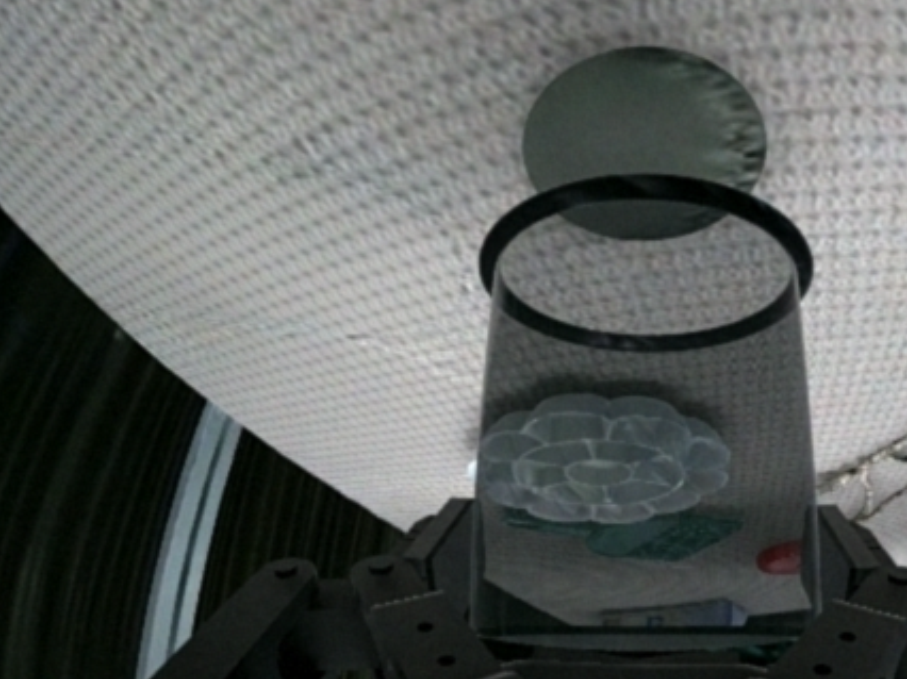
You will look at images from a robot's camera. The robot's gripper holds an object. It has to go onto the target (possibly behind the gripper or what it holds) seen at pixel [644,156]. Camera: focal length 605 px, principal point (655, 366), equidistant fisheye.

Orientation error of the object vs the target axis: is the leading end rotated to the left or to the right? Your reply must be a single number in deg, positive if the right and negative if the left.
1
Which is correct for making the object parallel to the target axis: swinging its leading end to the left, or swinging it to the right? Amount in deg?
left, 1 deg
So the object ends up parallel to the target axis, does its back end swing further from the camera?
no
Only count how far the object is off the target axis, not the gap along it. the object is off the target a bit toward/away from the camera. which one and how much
away, 6.6 mm
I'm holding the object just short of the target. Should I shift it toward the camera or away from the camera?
I should shift it toward the camera.
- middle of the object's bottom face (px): (644, 271)
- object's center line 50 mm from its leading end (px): (644, 449)
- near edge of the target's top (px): (643, 48)
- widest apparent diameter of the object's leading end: 322 px
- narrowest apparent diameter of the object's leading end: 169 px
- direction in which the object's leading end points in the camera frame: [0.00, -0.93, 0.37]
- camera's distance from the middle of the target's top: 19.5 cm
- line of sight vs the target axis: 37 deg
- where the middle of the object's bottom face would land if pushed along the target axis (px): (643, 172)
